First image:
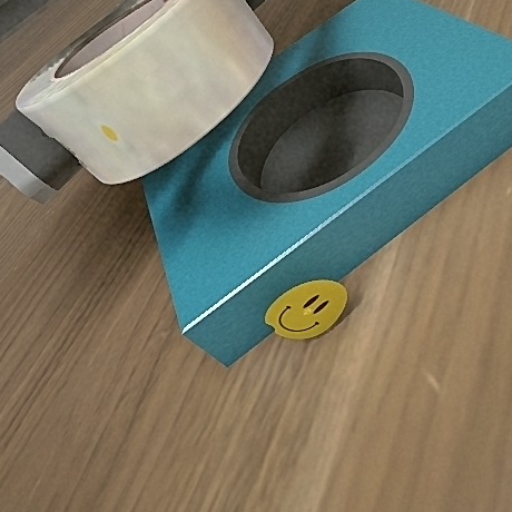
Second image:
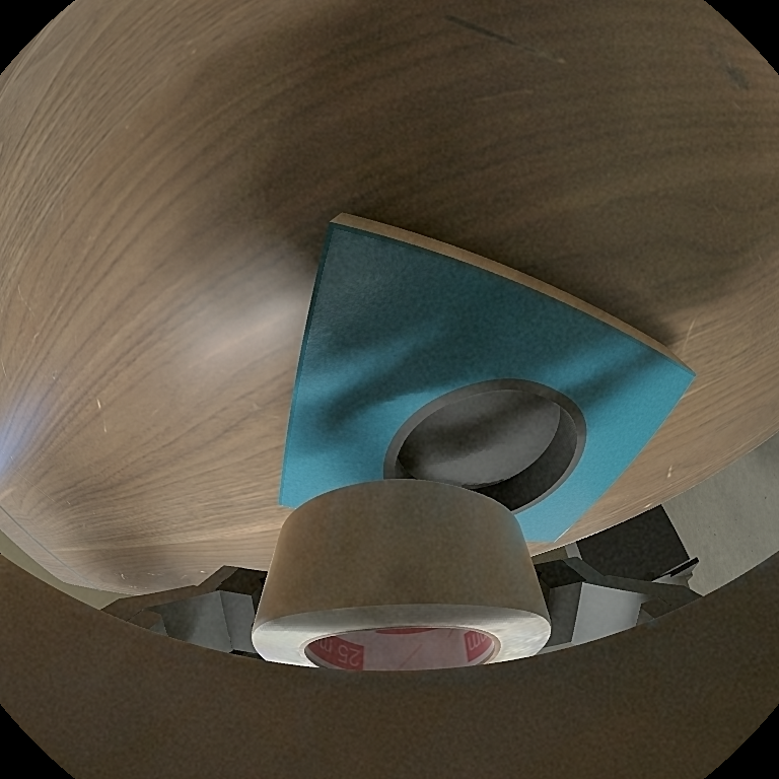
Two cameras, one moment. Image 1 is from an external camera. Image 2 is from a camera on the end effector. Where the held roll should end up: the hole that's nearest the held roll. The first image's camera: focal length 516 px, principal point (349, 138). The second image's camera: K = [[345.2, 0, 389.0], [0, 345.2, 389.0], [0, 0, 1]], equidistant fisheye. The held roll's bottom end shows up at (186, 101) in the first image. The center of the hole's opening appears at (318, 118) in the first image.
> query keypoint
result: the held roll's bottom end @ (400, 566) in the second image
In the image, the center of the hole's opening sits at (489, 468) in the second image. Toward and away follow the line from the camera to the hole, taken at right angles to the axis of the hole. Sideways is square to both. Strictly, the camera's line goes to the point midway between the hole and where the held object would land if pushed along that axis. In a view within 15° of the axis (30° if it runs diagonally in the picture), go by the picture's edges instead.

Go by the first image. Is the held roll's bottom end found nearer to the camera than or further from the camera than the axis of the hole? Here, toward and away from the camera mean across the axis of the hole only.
Nearer
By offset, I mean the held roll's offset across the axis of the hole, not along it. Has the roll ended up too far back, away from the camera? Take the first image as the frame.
No
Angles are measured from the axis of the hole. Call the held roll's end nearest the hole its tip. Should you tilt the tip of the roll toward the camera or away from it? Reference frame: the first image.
away
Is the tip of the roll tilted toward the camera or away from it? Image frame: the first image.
toward
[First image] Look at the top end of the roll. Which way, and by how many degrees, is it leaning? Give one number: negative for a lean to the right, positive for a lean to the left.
+3°
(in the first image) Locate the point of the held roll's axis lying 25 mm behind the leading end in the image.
(128, 36)
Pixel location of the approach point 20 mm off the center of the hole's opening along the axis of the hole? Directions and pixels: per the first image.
(293, 78)
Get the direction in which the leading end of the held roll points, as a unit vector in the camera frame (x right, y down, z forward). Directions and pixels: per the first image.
[0.49, 0.70, 0.52]
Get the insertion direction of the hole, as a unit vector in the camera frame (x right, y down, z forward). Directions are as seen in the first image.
[0.40, 0.68, 0.62]
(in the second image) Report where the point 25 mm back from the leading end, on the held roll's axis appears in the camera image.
(402, 650)
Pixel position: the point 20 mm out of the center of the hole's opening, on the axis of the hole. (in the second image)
(501, 512)
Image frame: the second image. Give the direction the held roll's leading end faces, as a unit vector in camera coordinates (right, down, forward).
[0.00, -0.46, 0.89]
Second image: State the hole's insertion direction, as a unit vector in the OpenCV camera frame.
[-0.01, -0.57, 0.82]
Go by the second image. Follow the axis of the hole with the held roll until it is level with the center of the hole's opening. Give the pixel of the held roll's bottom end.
(397, 464)
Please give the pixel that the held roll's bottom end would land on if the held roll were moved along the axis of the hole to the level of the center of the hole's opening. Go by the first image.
(251, 180)
